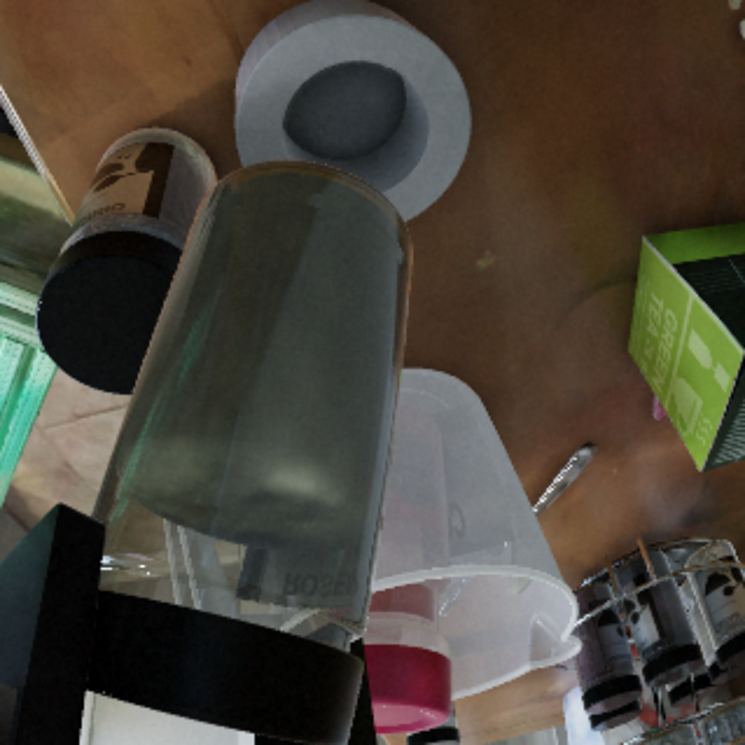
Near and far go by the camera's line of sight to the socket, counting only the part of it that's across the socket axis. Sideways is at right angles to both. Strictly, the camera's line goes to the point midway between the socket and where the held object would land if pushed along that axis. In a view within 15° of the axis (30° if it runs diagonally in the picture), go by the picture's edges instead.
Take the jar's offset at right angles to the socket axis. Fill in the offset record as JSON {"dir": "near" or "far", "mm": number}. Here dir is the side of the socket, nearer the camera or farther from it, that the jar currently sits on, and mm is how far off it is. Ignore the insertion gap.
{"dir": "near", "mm": 9.5}
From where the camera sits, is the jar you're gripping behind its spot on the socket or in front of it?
In front
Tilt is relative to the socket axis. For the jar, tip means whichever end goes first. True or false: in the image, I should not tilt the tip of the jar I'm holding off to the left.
False
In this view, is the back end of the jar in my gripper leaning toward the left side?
Yes
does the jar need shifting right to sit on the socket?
yes
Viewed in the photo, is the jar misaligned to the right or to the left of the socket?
Left
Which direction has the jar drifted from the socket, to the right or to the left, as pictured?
It has drifted to the left.
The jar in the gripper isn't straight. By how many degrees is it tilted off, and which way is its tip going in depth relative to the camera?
12°, tip toward the camera
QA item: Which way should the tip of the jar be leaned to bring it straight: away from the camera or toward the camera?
The tip should be leaned 12° away from the camera.
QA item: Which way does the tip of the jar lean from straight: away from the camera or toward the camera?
The tip leans 12° toward the camera.
